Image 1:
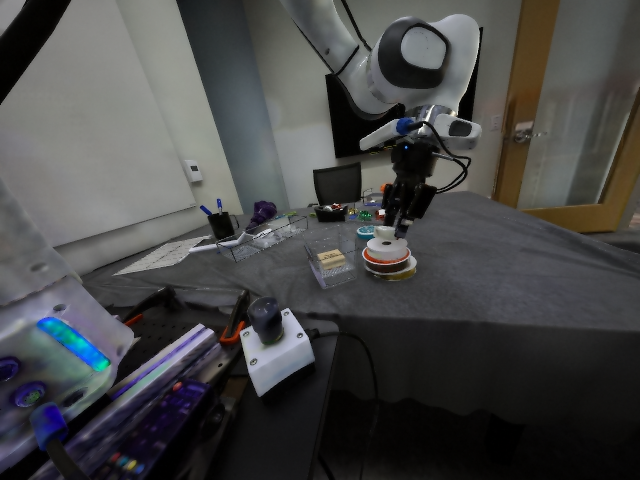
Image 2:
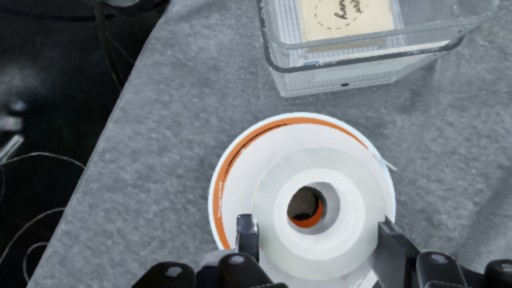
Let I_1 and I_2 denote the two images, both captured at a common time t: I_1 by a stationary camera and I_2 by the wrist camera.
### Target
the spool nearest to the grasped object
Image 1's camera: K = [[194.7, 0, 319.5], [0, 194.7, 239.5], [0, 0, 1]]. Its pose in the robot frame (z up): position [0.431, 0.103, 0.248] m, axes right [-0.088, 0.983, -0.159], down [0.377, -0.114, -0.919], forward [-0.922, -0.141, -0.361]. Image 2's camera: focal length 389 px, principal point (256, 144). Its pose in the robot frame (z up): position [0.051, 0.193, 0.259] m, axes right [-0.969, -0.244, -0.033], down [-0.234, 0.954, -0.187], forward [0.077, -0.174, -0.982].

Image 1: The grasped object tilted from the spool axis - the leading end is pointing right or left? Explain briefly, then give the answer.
Leading end at (386, 236)
10 mm back along its center line: (386, 232)
If it were straight, that would be at (386, 232)
The difference has a component of 0.8 px right
At about 0.5 px/mm, that's 0.8 / 0.5 = 1.6 mm
Its back end leans asin(1.6 / 10) = 9° that way, so its leading end points left
Final answer: Left
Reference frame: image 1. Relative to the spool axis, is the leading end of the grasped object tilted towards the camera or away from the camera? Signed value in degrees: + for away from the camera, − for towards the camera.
-9
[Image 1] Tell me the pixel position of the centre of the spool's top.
(386, 243)
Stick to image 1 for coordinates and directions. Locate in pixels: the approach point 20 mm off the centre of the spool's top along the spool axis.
(386, 234)
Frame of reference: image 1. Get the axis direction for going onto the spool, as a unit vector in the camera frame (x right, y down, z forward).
[0.16, 0.92, 0.36]
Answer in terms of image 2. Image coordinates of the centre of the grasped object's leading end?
(310, 206)
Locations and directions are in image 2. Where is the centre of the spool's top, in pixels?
(306, 206)
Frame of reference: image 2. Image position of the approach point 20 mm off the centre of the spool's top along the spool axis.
(311, 205)
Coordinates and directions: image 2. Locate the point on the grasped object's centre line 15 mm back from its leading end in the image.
(317, 212)
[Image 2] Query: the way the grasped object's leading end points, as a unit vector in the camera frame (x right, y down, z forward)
[-0.03, -0.02, 1.00]
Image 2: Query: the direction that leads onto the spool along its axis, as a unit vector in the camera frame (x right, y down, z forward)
[0.03, 0.19, 0.98]
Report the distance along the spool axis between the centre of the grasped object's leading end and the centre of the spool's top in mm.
14.0 mm
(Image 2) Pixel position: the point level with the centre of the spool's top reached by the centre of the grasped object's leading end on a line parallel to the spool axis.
(307, 207)
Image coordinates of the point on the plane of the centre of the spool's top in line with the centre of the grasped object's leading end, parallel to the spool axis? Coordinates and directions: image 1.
(386, 242)
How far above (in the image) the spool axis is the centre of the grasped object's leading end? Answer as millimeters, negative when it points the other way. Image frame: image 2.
-0.2
